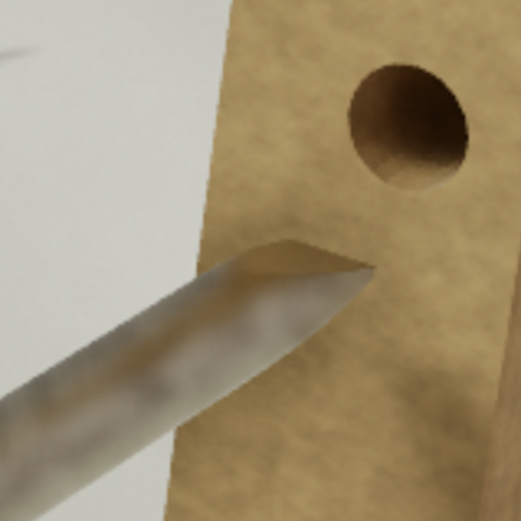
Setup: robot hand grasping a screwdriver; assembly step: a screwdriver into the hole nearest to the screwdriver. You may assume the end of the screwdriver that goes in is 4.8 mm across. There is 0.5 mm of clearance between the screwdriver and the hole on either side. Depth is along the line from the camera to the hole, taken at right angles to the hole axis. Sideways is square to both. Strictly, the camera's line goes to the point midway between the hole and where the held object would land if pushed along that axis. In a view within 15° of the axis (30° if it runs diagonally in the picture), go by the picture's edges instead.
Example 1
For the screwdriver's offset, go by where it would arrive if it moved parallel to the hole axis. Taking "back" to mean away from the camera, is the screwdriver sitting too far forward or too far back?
too far back

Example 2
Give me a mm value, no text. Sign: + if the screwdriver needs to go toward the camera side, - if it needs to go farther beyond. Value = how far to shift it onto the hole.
3.5

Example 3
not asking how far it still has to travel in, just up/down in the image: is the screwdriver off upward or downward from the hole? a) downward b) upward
a

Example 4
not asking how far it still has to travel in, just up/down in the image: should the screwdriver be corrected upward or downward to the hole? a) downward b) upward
b

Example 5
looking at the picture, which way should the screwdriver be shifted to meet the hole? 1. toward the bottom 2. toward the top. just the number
2
